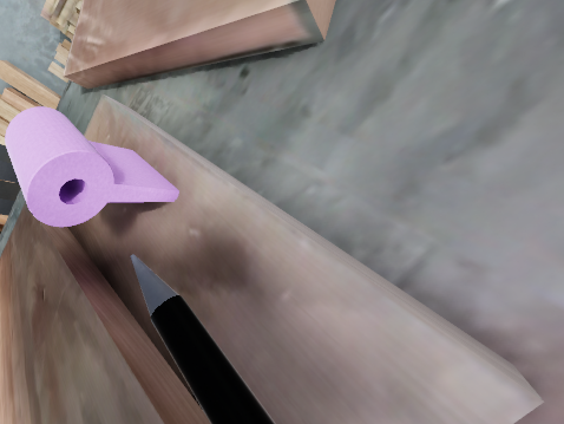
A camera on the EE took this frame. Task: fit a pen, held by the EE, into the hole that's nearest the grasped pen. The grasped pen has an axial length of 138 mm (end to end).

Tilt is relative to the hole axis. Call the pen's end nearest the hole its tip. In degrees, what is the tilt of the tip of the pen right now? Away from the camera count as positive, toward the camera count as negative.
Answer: -3°
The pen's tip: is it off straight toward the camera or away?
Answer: Toward, by 3°.
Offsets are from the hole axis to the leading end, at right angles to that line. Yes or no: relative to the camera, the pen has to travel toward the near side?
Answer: Yes
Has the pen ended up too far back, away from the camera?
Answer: Yes
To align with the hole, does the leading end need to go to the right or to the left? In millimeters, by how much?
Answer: 3.5 mm left
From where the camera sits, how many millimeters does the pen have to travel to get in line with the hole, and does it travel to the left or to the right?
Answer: 3.5 mm, to the left
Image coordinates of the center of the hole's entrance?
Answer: [74, 191]
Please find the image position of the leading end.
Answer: [132, 255]
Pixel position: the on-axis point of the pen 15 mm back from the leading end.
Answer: [169, 313]
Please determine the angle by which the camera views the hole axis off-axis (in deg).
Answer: 38
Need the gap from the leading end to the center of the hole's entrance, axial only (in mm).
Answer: 28.6
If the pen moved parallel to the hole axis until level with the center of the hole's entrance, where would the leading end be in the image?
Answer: [87, 190]
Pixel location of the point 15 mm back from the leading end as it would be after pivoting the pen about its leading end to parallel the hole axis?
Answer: [170, 311]
